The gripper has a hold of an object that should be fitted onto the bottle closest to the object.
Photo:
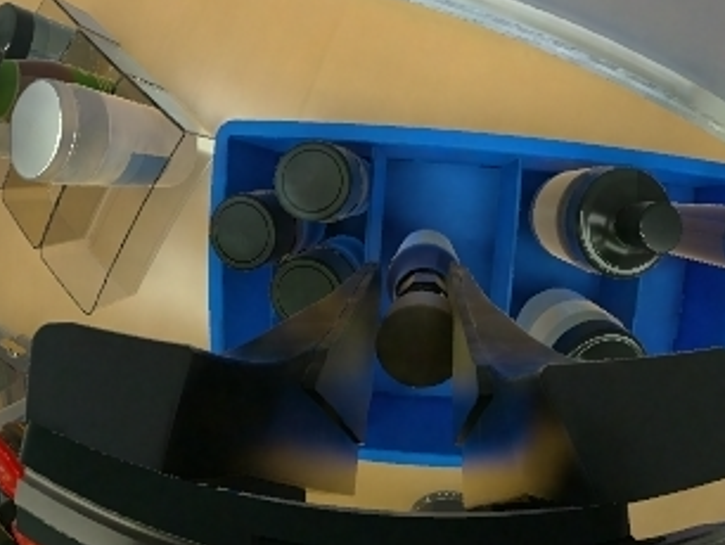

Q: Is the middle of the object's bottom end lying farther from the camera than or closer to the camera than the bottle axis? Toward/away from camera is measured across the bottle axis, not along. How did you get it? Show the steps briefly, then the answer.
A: Leading end at (422, 329), bottle at (423, 307)
Gap along the axis ≈ 16.7 mm
Pushed straight on, it lands at (423, 315)
Its miss has a component of 8.5 px farther from the camera
Scale that way ≈ 2.56 px/mm
Offset = 8.5 / 2.56 = 3.3 mm
Final answer: farther
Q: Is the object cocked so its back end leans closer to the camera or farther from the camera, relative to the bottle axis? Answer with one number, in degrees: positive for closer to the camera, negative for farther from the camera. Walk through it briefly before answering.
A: If it were straight, the object would be seen about 18° from end-on
It's seen about 18° from end-on
Its back end leans 18 - 18 = 0°
Final answer: 0
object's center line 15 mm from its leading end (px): (420, 344)
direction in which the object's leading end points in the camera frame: [0.02, -0.03, 1.00]
